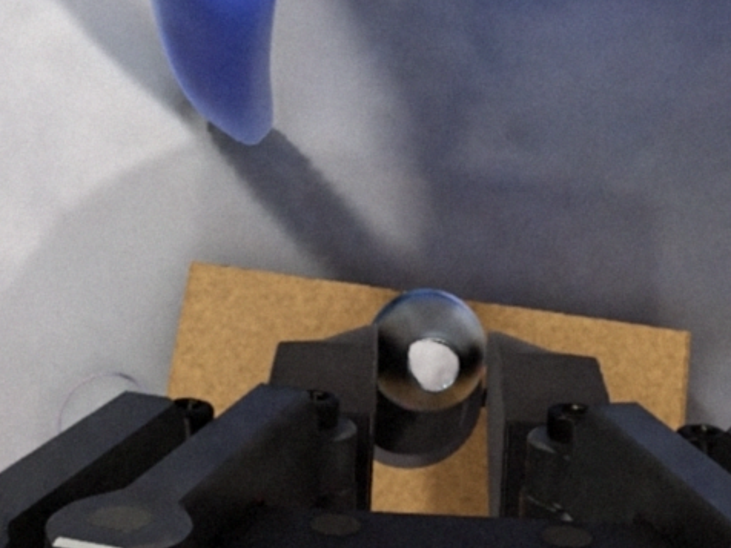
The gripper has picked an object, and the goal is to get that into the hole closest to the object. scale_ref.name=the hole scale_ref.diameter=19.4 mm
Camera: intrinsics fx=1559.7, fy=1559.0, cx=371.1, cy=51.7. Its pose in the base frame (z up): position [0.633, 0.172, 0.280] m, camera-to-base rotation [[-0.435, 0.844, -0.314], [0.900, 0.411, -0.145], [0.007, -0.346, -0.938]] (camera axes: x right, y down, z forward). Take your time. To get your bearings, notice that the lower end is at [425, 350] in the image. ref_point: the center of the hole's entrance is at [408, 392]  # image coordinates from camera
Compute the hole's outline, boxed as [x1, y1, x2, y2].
[347, 331, 469, 454]
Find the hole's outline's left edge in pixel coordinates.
[347, 392]
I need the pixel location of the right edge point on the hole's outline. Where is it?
[469, 392]
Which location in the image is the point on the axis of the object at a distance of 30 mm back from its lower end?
[433, 364]
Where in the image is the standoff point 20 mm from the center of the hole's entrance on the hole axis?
[412, 373]
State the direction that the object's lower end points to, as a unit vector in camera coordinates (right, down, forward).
[0.00, 0.13, 0.99]
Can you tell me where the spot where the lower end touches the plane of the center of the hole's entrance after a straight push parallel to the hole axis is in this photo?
[421, 367]
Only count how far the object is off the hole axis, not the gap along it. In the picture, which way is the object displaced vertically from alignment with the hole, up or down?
Up
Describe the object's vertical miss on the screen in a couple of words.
Too far up
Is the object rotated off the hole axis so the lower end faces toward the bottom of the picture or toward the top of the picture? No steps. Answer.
Up
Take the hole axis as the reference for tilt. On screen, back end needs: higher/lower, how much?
Higher, 13.0°
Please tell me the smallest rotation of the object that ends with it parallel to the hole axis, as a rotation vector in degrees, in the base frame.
[5, -12, 0]
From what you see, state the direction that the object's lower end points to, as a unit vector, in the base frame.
[-0.21, -0.09, -0.97]
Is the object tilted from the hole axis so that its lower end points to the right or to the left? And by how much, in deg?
Right, 0.4°
